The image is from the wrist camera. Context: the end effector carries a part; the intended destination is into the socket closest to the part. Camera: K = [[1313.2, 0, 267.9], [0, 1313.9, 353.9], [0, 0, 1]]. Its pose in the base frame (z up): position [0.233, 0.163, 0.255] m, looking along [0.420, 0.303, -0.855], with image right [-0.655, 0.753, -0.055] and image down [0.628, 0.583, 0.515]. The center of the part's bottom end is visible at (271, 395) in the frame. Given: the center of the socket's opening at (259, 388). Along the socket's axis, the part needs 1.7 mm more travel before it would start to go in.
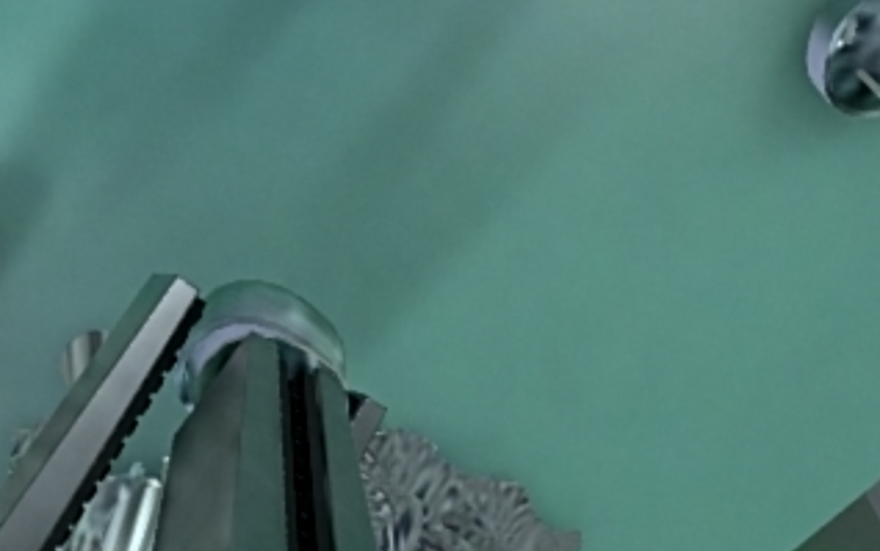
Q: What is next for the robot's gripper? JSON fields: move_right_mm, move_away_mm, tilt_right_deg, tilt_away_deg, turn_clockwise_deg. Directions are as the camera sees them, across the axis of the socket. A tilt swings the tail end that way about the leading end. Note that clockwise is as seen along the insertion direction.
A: {"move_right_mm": -2.1, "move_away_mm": 0.1, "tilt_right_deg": -4, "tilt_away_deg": 2, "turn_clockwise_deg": 0}
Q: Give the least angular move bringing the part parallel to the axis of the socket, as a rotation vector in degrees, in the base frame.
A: [2, 4, 0]
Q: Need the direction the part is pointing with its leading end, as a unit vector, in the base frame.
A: [0.06, -0.04, -1.00]
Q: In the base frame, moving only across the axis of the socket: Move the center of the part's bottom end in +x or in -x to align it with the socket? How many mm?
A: +x, 1 mm
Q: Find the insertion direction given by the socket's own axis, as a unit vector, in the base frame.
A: [0.00, 0.00, -1.00]
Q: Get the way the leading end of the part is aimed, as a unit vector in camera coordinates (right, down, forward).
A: [-0.02, -0.50, 0.87]
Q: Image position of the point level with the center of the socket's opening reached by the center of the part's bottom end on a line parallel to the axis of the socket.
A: (272, 389)
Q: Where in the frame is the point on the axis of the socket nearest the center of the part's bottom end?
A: (258, 394)
